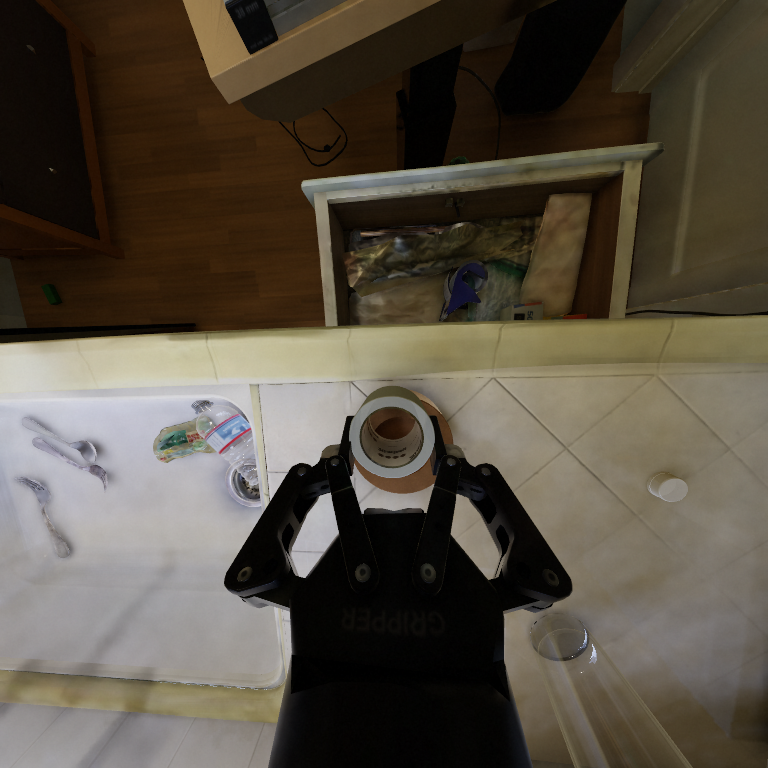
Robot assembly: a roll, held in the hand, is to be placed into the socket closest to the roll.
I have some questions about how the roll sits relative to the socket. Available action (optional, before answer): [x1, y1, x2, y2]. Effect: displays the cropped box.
[290, 260, 540, 510]
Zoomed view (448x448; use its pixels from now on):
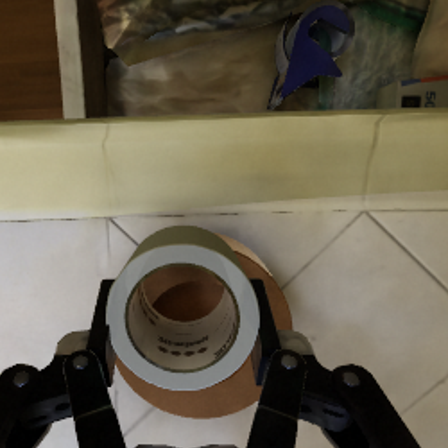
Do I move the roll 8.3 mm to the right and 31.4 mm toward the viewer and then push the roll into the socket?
No. That move goes the wrong way. Move the roll 8.3 mm to the right and 31.4 mm away from the viewer. Then guide it straight in.
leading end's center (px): (183,282)
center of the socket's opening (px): (199,334)
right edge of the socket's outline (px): (255,336)
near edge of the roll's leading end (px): (184,224)
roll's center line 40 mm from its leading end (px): (182,311)
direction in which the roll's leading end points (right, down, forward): [0.05, -0.13, 0.99]
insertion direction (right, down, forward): [0.07, -0.14, 0.99]
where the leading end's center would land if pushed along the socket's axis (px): (184,276)
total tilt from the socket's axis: 1.0°
